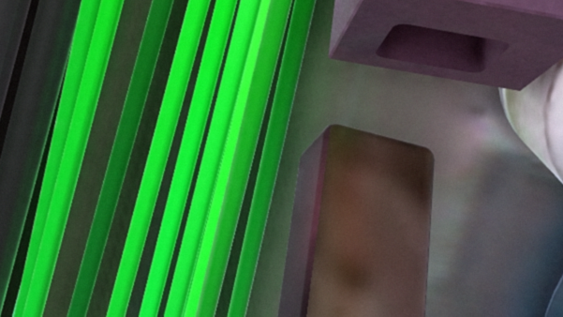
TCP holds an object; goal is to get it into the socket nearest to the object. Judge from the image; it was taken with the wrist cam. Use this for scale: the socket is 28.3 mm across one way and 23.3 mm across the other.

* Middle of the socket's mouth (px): (440, 49)
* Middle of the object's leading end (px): (366, 148)
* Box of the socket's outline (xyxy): [372, 22, 513, 74]
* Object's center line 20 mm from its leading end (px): (358, 230)
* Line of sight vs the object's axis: 66.1°
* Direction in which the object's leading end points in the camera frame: [0.10, -0.86, 0.50]
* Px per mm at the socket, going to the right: 4.2
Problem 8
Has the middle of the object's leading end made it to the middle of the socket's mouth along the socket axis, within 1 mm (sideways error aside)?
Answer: No
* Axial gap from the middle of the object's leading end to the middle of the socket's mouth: 25.8 mm
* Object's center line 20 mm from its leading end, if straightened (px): (358, 234)
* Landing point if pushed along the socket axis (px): (376, 45)
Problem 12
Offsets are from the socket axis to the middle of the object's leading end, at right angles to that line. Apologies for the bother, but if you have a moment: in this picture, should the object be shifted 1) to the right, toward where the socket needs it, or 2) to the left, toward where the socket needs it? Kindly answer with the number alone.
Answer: 1
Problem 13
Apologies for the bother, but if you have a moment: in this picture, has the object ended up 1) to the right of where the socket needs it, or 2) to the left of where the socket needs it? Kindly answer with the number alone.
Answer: 2
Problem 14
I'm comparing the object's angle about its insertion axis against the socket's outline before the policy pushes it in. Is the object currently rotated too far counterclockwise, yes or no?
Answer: No.
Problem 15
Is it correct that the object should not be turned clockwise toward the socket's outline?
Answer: Yes
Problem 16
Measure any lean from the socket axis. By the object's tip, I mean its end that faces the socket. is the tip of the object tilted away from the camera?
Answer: yes
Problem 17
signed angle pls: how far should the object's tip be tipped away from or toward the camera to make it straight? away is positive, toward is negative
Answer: -9.0°
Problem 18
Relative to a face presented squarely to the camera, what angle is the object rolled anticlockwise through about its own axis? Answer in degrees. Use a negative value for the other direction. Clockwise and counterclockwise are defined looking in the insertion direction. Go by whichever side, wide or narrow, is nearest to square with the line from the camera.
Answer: -19.7
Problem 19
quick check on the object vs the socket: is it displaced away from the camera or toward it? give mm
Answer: away from the camera, 1.0 mm
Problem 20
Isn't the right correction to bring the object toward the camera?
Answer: Yes
